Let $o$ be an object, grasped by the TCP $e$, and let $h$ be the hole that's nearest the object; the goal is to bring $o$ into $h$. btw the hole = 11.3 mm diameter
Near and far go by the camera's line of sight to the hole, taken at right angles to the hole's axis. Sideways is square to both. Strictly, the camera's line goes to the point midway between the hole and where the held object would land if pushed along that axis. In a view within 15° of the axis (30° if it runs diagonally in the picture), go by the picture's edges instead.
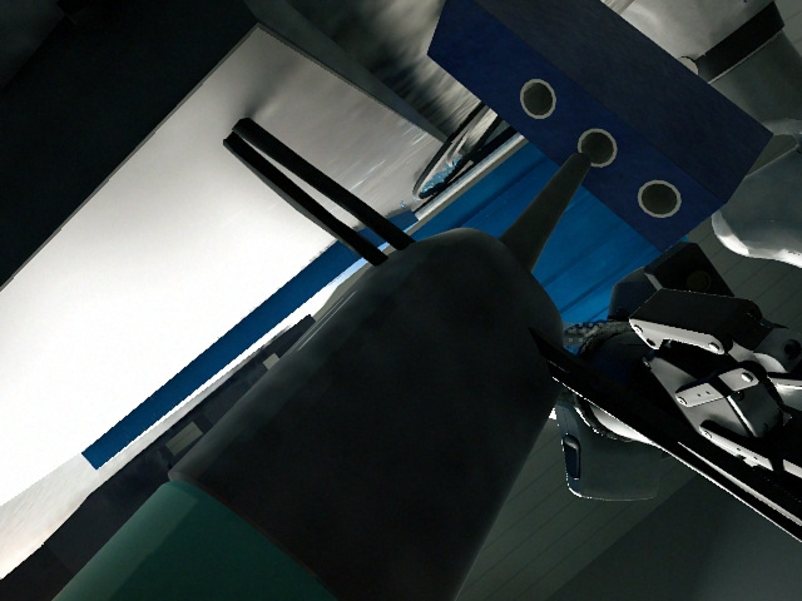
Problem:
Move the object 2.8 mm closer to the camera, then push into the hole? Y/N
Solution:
No. Tilt the object's back end 7.1 degrees up in the image and 2.6 degrees farther from the camera, pivoting on its leading end. Then make that move, and guide it straight in.
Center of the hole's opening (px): [596, 148]
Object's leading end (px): [579, 162]
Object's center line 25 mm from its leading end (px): [550, 203]
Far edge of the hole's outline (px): [585, 158]
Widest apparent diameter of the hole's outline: 34 px
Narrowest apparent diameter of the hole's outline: 31 px
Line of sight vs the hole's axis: 33.5 degrees
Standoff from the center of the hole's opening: 8.0 mm
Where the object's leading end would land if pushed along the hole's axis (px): [590, 152]
